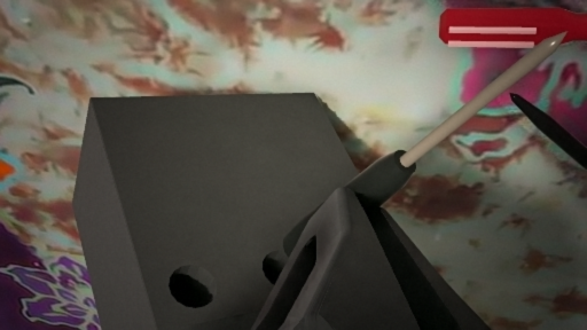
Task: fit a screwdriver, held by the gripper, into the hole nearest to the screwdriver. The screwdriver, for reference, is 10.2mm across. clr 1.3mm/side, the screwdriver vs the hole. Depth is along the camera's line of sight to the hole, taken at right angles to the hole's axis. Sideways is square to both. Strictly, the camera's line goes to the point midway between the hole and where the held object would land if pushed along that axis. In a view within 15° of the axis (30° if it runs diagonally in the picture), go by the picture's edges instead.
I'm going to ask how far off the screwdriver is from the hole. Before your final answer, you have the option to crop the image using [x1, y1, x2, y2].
[220, 210, 340, 330]
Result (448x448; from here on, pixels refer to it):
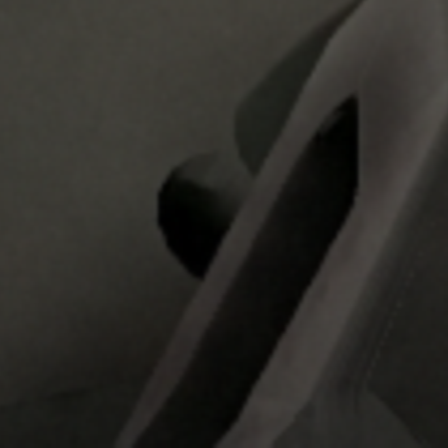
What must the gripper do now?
Tilt the screwdriver's tail end 12° to the left and 3° away from the viewer, pivoting on its leading end. Shift the screwdriver 2 mm away from the viewer. Then push it straight in.
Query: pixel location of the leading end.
(277, 151)
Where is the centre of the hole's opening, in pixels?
(236, 222)
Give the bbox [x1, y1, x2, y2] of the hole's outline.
[157, 152, 314, 295]
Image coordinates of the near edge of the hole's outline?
(199, 281)
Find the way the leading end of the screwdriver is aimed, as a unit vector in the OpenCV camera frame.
[-0.48, 0.49, 0.73]
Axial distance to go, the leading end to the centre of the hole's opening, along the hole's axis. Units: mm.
12 mm
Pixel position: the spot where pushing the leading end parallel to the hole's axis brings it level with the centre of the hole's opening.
(223, 237)
